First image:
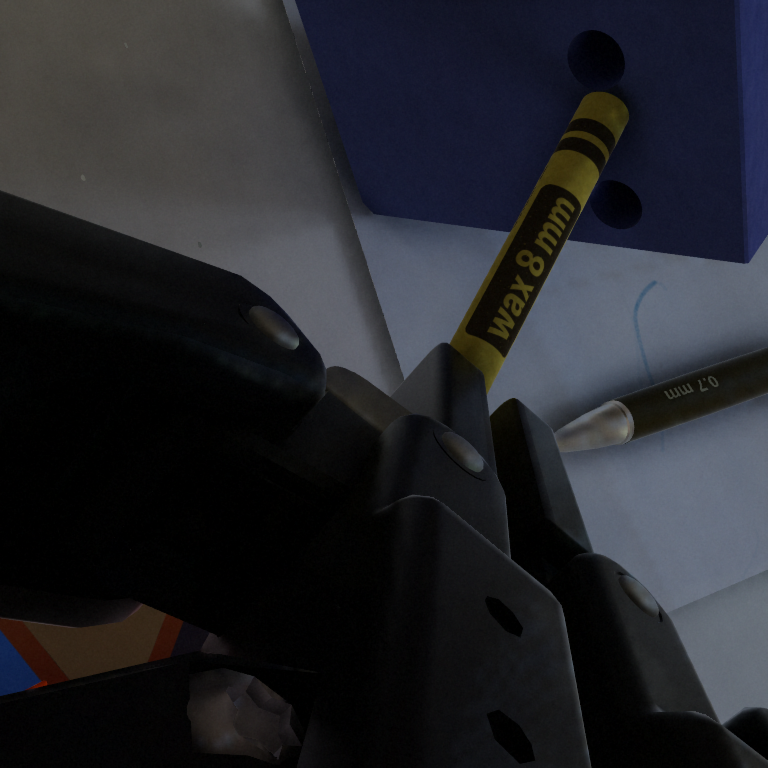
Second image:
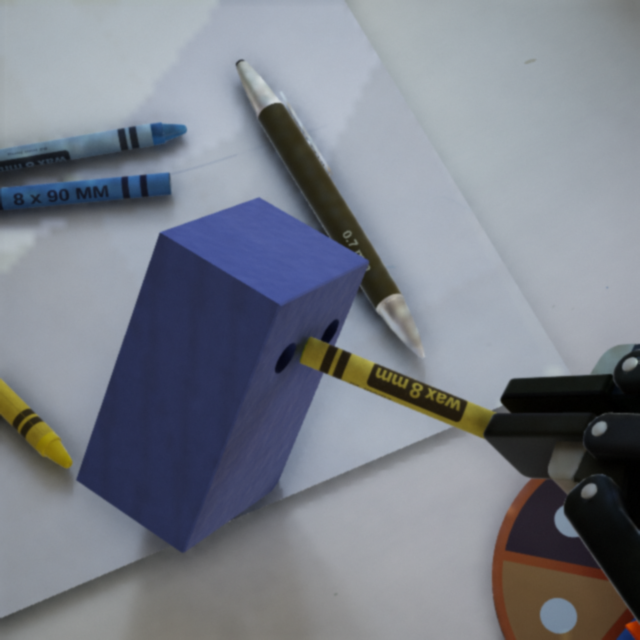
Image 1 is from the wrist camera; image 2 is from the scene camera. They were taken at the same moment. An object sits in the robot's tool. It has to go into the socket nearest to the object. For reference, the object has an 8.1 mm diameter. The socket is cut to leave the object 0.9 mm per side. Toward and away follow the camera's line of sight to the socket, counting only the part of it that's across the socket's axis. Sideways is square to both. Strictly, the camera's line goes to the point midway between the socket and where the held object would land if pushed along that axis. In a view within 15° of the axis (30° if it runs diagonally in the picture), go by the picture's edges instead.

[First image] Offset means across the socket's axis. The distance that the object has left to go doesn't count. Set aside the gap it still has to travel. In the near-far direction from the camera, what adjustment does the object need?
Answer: Move it nearer the camera.
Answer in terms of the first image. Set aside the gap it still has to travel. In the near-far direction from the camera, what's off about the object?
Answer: It's too far from the camera.
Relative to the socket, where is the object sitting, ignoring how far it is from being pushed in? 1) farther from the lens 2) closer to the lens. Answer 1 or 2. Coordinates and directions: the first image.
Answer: 1
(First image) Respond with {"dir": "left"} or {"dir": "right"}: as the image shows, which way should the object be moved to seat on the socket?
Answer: {"dir": "left"}
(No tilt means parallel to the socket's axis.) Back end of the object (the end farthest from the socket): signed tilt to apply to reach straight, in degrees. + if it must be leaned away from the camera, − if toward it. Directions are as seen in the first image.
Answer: -10°
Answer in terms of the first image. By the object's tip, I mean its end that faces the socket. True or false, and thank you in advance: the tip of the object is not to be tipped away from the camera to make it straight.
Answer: False
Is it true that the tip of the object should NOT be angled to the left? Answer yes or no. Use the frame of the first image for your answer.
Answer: yes
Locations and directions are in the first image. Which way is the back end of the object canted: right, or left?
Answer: It's canted right.
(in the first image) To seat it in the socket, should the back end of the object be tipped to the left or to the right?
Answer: left
